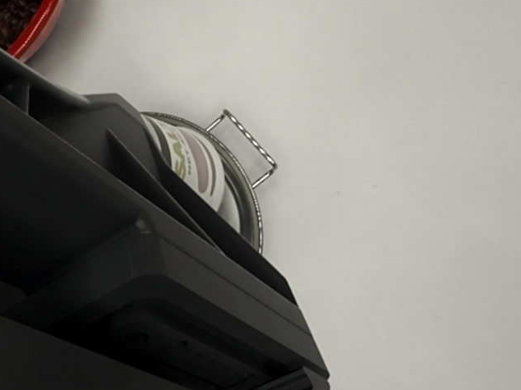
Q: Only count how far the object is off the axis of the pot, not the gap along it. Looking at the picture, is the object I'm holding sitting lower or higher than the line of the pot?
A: higher
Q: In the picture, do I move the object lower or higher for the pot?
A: Move it lower in the picture.
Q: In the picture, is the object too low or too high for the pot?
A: It's too high in the picture.
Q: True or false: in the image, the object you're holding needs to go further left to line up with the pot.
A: True
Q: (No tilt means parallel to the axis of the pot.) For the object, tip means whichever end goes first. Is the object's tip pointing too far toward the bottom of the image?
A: Yes
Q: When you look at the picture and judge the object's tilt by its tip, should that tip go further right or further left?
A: The tip should go further left.
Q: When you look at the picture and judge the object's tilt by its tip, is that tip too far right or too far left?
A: The tip is too far right.
